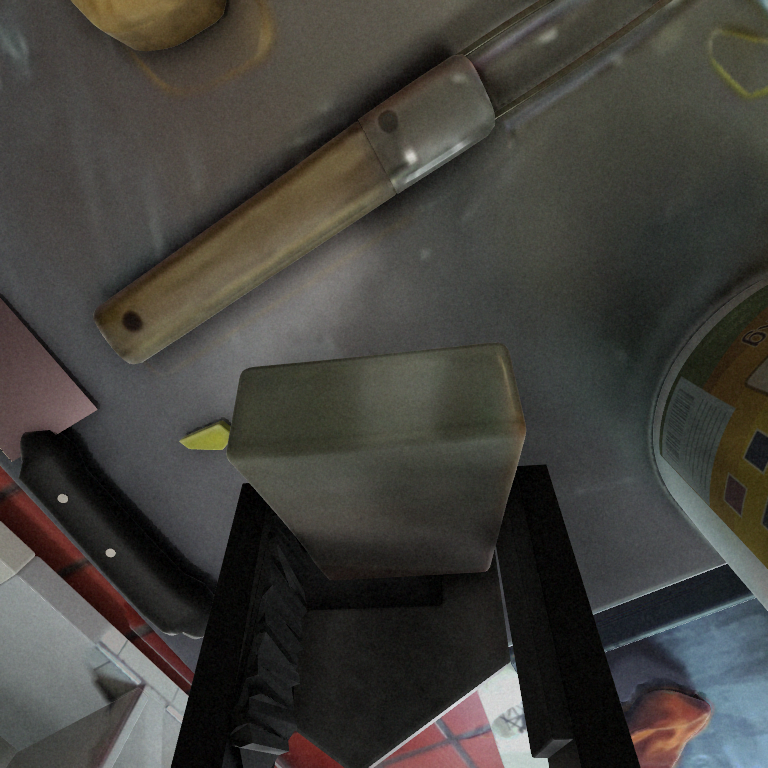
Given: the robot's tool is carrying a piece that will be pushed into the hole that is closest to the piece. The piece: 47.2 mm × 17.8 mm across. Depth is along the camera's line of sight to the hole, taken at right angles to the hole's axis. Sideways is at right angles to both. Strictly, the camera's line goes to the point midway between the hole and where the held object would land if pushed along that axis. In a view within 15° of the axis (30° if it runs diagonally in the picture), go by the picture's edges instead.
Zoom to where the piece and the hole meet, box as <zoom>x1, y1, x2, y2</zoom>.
<zoom>250, 290, 650, 690</zoom>
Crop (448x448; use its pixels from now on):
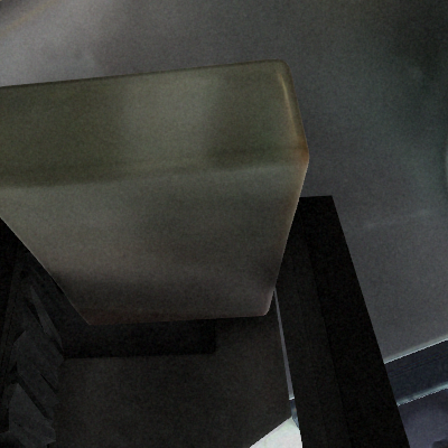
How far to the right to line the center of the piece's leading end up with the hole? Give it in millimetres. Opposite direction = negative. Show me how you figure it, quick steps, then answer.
Leading end at [173, 287], hole at [122, 318]
Gap along the axis ≈ 0.9 mm
Pushed straight in, it lands at [174, 288]
Its miss has a component of 59.2 px to the right
Scale that way ≈ 3.83 px/mm
Offset = 59.2 / 3.83 = 15.5 mm
=> -15.5
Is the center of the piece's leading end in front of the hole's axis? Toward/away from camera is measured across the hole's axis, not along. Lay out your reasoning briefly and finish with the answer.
Leading end at [173, 287], hole at [122, 318]
Gap along the axis ≈ 0.9 mm
Pushed straight in, it lands at [174, 288]
Its miss has a component of 5.8 px away from the viewer
Scale that way ≈ 3.83 px/mm
Offset = 5.8 / 3.83 = 1.5 mm
=> no
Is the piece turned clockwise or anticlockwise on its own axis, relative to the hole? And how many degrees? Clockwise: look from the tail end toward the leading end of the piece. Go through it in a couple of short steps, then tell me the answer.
Across its leading end, its midline runs from [88, 292] to [261, 282]
Matched to the hole, that would run from [88, 291] to [261, 283]
So it's rolled about 1° anticlockwise
=> 1° anticlockwise
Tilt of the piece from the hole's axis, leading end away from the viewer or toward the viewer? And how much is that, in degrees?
1° away
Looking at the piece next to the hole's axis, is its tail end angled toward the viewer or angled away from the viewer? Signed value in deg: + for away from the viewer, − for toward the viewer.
-1
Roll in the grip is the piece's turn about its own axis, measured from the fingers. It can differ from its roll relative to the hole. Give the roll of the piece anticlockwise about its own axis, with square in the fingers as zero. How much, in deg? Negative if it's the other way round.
0
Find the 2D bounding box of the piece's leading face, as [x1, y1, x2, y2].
[87, 249, 266, 327]
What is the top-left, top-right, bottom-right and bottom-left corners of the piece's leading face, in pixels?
[89, 260], [257, 249], [266, 317], [87, 327]
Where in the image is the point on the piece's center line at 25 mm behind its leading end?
[165, 255]
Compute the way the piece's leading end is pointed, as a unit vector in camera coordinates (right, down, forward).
[0.11, 0.56, 0.82]
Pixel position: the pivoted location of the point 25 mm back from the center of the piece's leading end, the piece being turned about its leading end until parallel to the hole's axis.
[165, 253]
